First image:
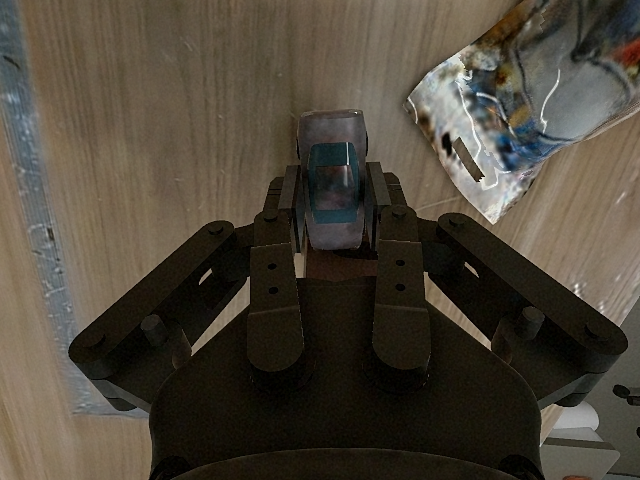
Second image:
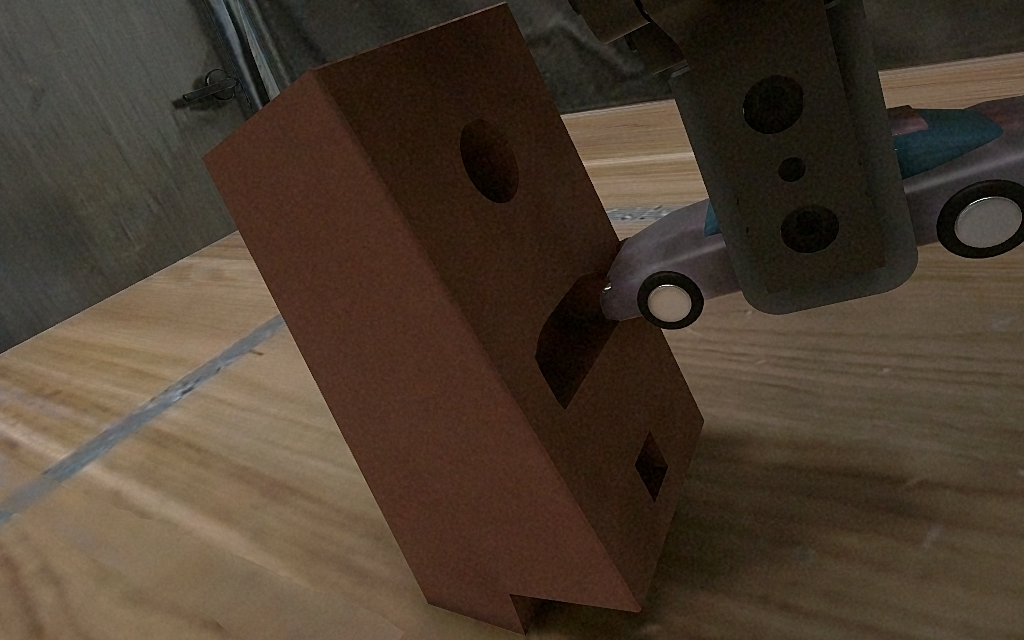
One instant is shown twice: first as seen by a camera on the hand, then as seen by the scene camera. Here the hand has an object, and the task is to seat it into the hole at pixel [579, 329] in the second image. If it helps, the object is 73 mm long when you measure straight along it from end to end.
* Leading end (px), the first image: (336, 248)
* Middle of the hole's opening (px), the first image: (360, 249)
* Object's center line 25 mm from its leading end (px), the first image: (334, 209)
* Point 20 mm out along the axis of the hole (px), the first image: (367, 220)
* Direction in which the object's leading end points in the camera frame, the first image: [0.06, 0.76, 0.64]
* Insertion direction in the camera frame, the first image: [-0.10, 0.74, 0.66]
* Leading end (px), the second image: (607, 281)
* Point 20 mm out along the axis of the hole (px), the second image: (681, 308)
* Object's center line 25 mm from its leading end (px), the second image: (736, 243)
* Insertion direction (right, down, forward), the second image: [-0.76, 0.18, 0.63]
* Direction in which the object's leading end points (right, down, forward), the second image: [-0.83, 0.24, 0.50]
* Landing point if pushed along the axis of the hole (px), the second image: (600, 283)
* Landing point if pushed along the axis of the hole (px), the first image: (335, 250)
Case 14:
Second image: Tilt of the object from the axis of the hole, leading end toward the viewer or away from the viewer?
Toward
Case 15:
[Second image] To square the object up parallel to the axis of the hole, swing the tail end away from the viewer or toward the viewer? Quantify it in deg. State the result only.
9 deg toward
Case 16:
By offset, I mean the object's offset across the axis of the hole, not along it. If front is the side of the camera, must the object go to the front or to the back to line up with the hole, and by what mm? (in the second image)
To the front, 11.2 mm.
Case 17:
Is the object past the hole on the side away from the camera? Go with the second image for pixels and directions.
Yes
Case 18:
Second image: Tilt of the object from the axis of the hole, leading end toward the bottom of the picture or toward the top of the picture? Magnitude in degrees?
2 deg down
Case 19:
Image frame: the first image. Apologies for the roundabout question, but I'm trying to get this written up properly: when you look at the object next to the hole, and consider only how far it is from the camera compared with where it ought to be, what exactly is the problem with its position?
It's too close to the camera
